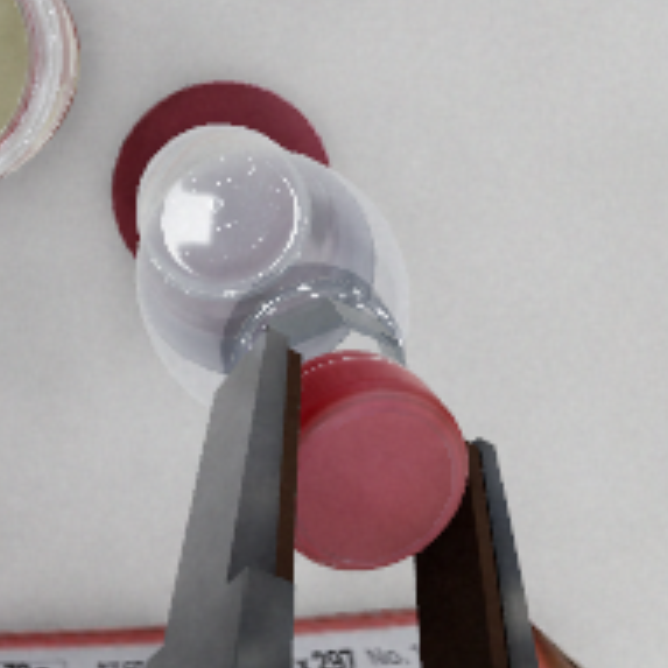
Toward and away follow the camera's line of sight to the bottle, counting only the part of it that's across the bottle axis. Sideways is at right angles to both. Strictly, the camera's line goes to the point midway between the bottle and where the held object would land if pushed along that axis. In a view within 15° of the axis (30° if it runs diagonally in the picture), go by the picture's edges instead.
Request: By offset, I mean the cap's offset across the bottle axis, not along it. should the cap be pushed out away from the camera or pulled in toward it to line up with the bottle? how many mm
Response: pulled in toward the camera, 6 mm

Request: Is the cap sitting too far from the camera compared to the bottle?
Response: Yes

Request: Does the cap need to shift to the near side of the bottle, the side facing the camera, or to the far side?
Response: near
